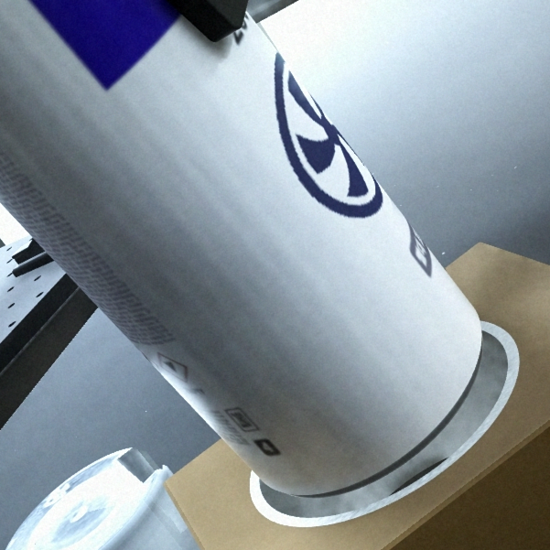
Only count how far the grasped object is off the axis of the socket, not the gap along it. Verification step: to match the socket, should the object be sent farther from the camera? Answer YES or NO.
NO
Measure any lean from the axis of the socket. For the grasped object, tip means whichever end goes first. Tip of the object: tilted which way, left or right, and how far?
5° to the right
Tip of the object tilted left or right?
Right
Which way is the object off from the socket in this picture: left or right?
right
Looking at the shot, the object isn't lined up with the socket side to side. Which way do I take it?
Left
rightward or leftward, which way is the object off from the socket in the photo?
rightward
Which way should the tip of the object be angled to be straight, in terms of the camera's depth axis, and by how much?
Toward the camera, 6°
